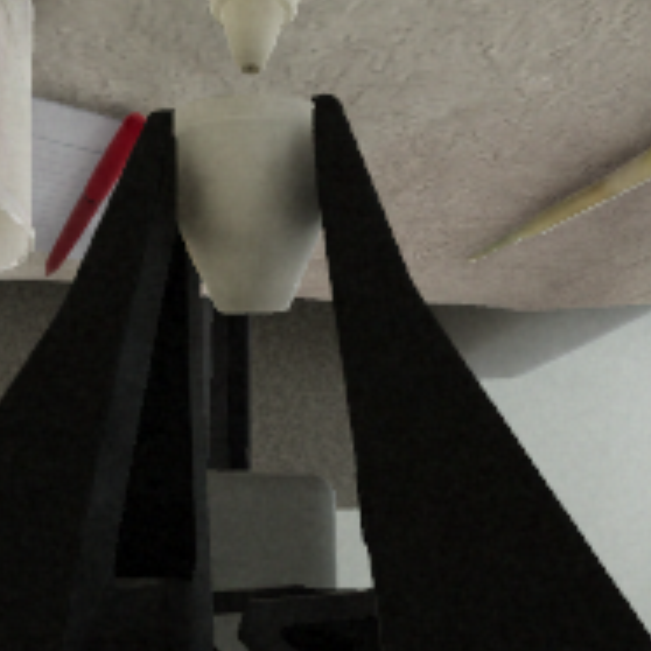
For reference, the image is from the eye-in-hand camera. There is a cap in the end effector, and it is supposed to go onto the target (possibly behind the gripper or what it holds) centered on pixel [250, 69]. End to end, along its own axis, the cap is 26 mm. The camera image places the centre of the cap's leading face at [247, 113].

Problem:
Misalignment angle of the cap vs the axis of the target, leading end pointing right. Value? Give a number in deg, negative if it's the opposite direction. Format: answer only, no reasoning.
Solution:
-2
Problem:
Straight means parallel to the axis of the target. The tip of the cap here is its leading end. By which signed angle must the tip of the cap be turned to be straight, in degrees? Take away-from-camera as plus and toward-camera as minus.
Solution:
+14°
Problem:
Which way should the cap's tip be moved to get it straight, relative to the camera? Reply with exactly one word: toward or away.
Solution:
away
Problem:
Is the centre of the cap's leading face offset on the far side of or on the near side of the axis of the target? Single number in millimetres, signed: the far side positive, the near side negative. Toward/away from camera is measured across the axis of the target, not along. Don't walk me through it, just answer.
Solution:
-0.2
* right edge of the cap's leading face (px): [321, 112]
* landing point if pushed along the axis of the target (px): [248, 68]
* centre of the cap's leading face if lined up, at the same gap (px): [250, 114]
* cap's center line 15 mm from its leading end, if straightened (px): [247, 220]
